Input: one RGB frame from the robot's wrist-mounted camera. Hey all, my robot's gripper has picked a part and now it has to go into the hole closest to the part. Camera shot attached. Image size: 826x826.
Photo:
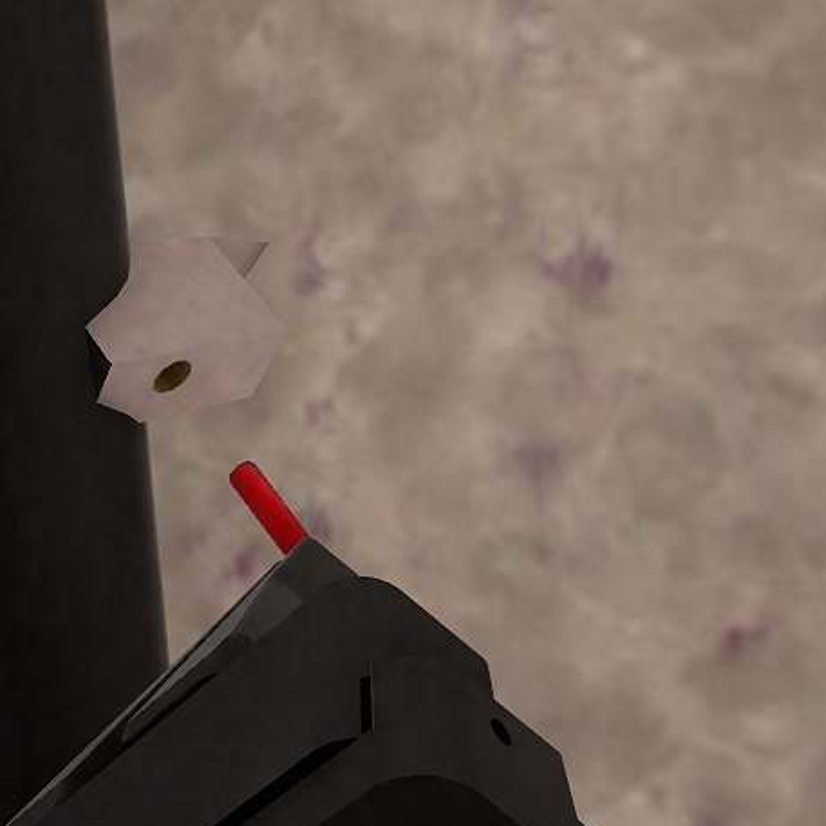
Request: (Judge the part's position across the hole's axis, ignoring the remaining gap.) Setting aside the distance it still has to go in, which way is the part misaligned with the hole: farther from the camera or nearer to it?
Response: Farther
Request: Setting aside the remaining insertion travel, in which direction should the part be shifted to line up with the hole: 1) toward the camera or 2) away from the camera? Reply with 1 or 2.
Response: 1
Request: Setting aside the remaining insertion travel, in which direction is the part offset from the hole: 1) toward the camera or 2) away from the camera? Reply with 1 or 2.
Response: 2
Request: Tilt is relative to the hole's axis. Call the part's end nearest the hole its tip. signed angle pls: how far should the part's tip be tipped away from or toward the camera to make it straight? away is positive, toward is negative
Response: +19°
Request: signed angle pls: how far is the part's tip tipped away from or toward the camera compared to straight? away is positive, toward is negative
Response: -19°
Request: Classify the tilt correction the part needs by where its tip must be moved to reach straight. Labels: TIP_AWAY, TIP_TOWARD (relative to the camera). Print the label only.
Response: TIP_AWAY
